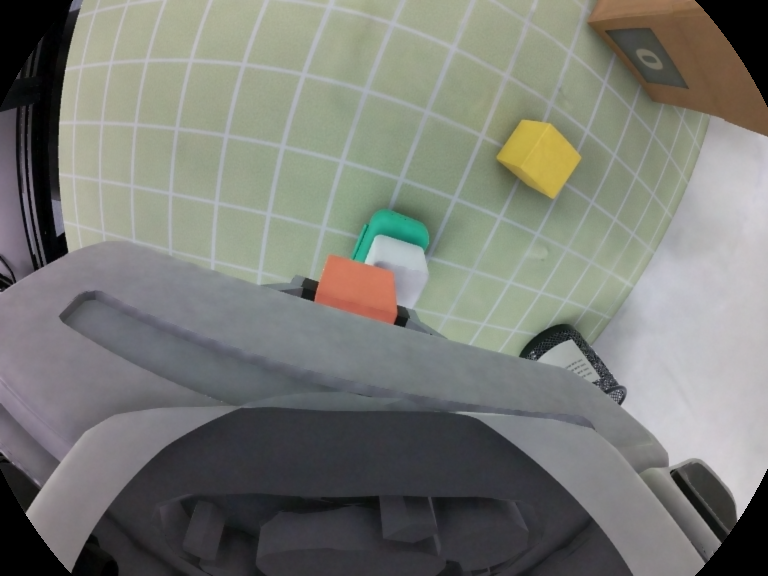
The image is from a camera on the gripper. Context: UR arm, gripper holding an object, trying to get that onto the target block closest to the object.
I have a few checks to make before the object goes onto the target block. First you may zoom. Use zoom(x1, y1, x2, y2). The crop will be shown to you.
zoom(210, 110, 470, 370)
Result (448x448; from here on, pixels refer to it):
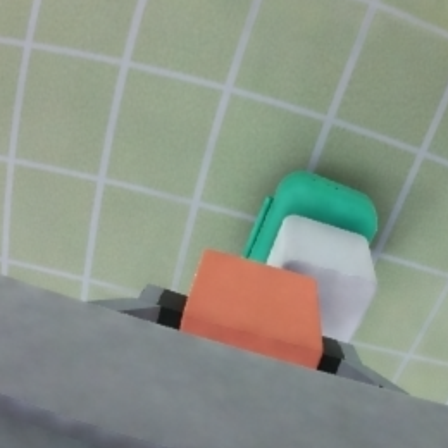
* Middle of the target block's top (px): [315, 311]
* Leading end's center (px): [247, 310]
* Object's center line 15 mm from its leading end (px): [242, 339]
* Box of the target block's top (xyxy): [251, 254, 382, 359]
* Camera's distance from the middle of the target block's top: 16.3 cm
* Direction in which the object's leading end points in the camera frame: [0.01, -0.55, 0.84]
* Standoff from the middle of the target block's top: 4 mm
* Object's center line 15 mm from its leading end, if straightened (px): [248, 340]
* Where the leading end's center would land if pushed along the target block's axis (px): [247, 303]
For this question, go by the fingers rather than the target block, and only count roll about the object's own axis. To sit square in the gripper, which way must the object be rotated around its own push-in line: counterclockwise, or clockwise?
It must be rotated clockwise, by 4 degrees.
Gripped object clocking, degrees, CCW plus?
+4°
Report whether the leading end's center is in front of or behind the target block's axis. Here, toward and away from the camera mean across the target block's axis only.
In front
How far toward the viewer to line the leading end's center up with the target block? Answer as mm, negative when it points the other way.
-6
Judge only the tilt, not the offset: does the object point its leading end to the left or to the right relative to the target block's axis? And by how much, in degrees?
Right, 5 degrees
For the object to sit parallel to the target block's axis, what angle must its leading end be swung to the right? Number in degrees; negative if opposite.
-5
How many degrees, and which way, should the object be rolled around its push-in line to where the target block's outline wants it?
4° clockwise.
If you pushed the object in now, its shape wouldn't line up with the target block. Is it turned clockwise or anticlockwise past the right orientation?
It's turned anticlockwise past it.
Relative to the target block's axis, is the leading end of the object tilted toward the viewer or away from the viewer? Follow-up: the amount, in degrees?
Away, 1 degree
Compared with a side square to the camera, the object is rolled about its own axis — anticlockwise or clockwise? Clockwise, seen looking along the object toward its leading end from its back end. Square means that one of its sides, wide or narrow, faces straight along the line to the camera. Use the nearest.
Clockwise
